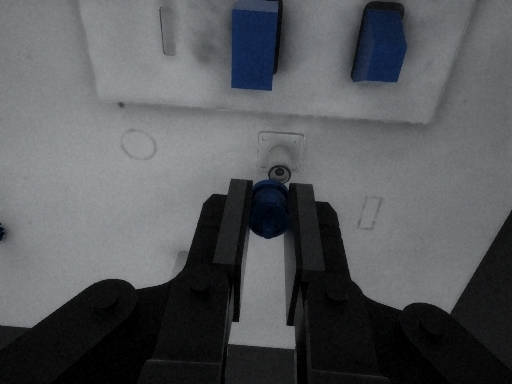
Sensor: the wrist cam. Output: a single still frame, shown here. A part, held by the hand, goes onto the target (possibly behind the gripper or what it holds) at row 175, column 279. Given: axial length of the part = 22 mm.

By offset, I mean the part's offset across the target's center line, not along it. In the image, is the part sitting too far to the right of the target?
No
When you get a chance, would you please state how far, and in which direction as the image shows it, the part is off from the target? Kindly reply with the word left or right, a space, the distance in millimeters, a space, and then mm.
left 3.4 mm
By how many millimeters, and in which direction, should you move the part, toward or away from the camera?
1.6 mm toward the camera
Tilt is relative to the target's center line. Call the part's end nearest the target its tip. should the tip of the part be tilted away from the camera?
no
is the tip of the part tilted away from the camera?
yes
